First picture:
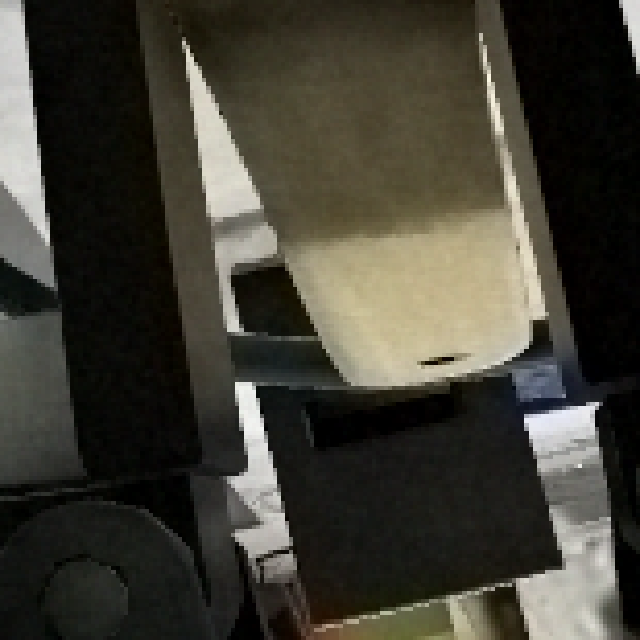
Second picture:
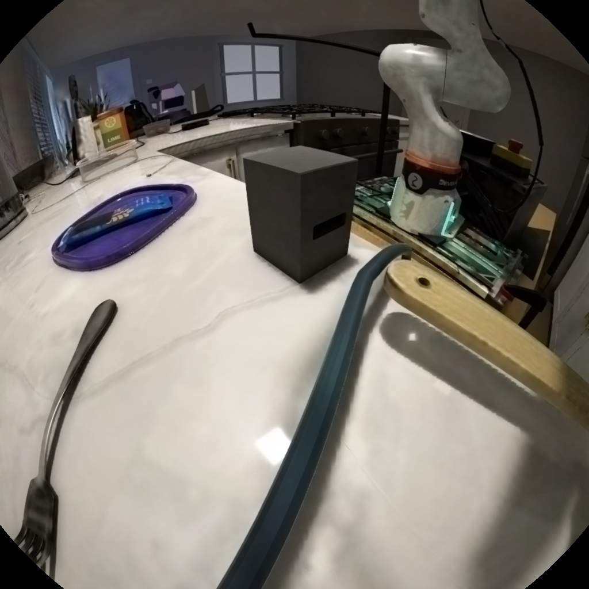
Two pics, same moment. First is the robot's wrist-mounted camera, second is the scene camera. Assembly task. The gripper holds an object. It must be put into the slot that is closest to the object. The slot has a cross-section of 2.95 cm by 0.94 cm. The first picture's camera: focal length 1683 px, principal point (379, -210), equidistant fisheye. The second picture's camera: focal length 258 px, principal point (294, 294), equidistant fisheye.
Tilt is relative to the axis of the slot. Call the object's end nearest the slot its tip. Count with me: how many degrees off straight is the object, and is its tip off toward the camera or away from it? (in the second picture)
4 degrees, toward the camera.
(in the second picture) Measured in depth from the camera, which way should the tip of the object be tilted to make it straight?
Away from the camera
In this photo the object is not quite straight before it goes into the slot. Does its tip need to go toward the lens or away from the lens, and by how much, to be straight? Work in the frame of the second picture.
Away from the lens, 4°
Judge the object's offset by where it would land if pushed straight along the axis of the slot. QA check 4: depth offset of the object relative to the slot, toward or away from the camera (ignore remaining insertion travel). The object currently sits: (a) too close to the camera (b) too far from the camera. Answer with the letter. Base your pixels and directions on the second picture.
a
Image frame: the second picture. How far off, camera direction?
7.0 mm too close to the camera.
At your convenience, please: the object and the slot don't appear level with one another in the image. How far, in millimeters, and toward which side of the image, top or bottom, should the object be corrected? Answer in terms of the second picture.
Toward the top, 6.1 mm
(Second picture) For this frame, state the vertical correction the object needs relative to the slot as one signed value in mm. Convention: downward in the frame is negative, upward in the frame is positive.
+6.1 mm
